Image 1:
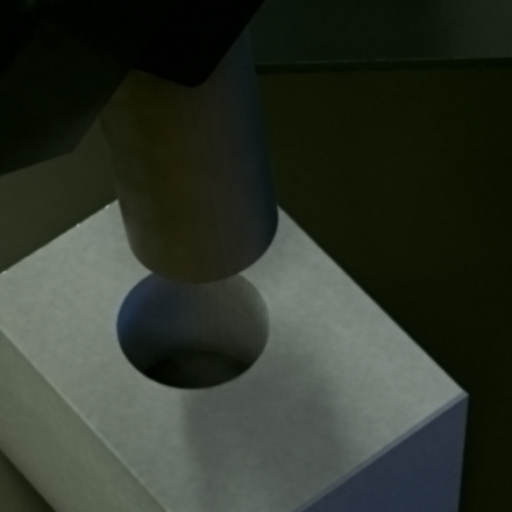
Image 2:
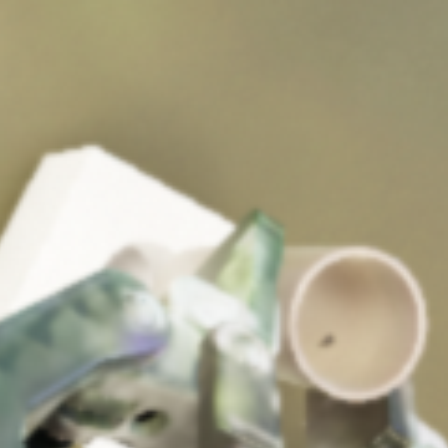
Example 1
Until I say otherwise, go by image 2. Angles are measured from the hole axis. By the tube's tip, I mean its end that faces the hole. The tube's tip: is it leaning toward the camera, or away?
away

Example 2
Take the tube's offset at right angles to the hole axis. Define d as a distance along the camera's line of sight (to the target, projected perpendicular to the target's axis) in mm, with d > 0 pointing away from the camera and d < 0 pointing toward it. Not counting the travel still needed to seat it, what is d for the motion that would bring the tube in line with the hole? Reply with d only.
-3

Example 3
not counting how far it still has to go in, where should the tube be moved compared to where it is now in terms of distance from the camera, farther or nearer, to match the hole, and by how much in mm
nearer, 3 mm

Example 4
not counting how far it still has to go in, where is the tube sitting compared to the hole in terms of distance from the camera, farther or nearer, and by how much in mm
farther, 3 mm
